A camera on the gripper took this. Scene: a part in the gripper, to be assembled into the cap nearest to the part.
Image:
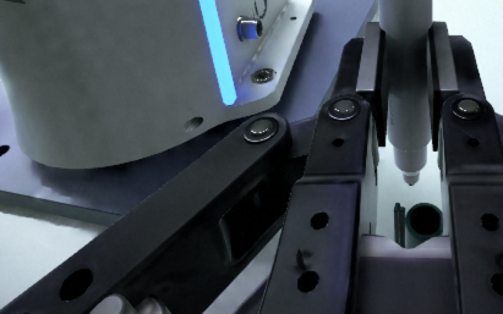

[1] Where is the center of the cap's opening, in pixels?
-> [425, 219]
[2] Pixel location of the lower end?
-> [411, 183]
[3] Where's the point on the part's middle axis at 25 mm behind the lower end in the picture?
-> [410, 142]
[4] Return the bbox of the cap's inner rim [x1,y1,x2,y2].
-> [409, 205, 441, 235]
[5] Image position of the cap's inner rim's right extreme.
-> [441, 220]
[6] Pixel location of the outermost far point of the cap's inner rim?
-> [425, 205]
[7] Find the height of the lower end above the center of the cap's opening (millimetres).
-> 16
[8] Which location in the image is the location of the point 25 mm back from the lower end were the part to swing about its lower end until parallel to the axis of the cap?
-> [410, 143]
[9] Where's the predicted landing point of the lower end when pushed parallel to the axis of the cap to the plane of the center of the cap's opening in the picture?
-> [411, 207]
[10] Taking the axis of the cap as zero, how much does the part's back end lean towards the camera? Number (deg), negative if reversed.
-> -0.4
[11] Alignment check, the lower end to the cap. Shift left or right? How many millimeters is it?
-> 6 mm right
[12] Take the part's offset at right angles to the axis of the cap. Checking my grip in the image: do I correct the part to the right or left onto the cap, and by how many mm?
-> Right, 6 mm
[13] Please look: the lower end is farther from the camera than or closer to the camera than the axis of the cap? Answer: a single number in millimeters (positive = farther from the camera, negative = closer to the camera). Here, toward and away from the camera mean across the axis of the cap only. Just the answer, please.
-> 6
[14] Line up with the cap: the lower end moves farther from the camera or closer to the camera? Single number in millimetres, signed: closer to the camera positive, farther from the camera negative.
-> 6
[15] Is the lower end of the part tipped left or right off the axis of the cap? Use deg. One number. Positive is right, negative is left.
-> 0.8
